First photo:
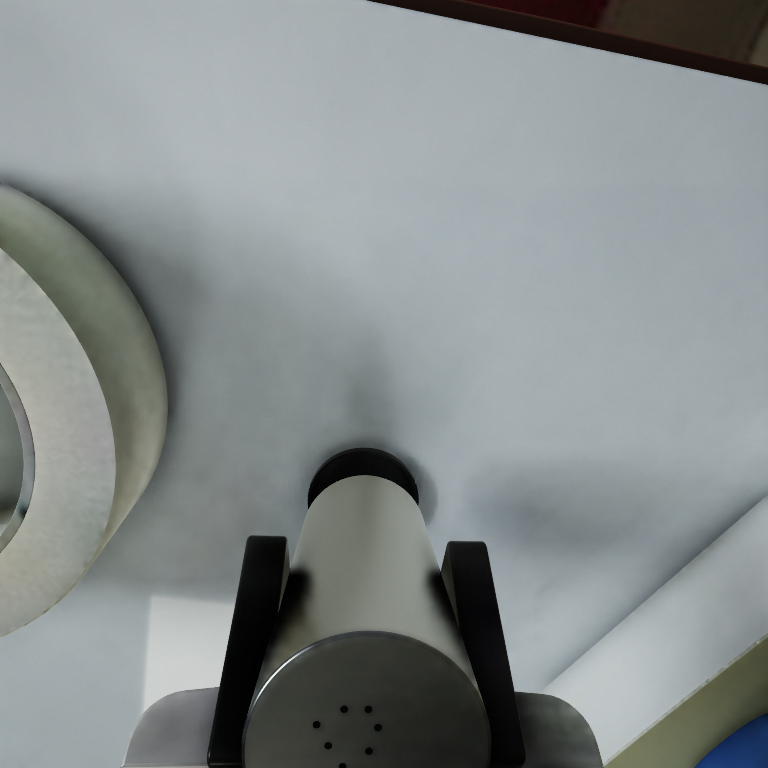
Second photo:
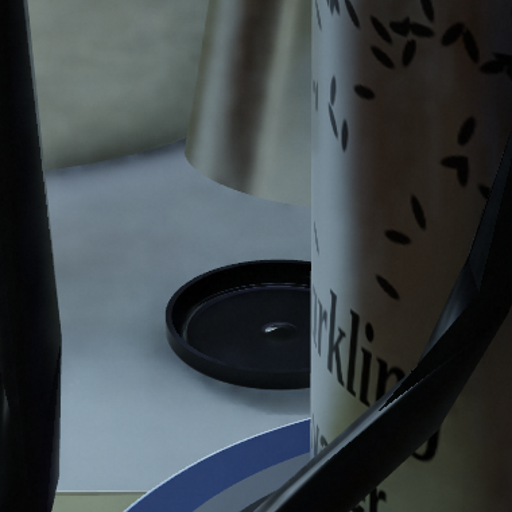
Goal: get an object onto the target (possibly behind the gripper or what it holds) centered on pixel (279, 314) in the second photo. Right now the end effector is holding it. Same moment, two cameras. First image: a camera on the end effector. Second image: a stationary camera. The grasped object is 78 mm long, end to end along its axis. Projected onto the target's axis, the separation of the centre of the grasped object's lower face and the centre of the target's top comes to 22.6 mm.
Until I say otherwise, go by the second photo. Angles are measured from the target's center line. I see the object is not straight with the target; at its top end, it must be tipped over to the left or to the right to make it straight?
It must be tipped to the left.

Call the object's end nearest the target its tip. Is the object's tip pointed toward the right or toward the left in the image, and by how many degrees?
Toward the left, 9.0°

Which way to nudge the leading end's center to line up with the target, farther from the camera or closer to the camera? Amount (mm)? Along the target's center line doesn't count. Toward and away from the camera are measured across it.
Closer, 1.9 mm

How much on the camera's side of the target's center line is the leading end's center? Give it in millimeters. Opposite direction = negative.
-1.9

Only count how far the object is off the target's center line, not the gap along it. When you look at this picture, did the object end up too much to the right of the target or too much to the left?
right

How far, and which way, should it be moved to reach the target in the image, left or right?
2.2 mm left

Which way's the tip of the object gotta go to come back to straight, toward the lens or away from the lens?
Away

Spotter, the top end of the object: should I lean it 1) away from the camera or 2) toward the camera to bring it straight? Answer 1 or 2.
2
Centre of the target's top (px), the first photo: (363, 502)
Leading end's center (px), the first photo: (364, 535)
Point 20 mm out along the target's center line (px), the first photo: (363, 539)
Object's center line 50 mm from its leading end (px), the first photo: (365, 637)
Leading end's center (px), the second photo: (295, 167)
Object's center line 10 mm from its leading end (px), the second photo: (306, 101)
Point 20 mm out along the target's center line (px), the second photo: (279, 190)
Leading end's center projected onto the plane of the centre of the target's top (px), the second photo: (294, 307)
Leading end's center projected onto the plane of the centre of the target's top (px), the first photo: (363, 493)

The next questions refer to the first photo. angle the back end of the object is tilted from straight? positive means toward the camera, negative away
+12.3°

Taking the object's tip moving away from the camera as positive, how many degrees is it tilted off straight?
12.3°
